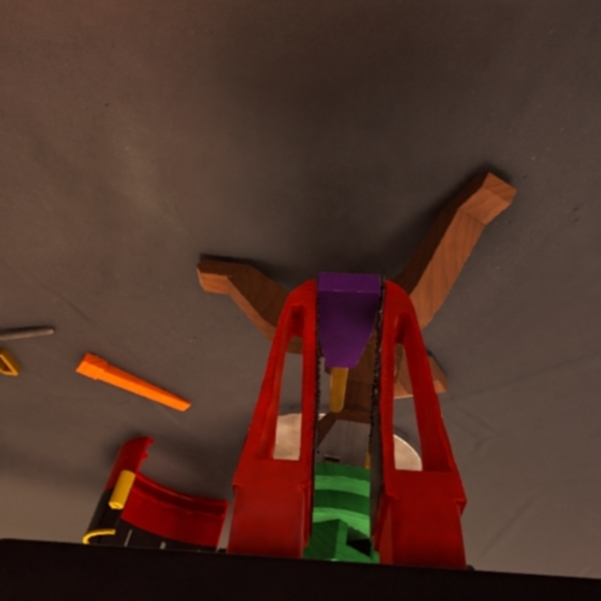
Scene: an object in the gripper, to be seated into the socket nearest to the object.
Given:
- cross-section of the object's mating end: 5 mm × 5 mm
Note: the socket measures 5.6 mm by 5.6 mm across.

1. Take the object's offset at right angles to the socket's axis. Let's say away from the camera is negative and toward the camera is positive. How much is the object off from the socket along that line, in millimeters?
-8.0 mm

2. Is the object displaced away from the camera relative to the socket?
Yes

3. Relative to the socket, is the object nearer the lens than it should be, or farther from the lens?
Farther

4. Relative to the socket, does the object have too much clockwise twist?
No.

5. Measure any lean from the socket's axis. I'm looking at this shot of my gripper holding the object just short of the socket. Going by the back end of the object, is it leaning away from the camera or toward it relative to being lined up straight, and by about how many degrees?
Toward the camera, 4°

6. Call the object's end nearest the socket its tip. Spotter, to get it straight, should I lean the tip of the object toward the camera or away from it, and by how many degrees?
Toward the camera, 4°
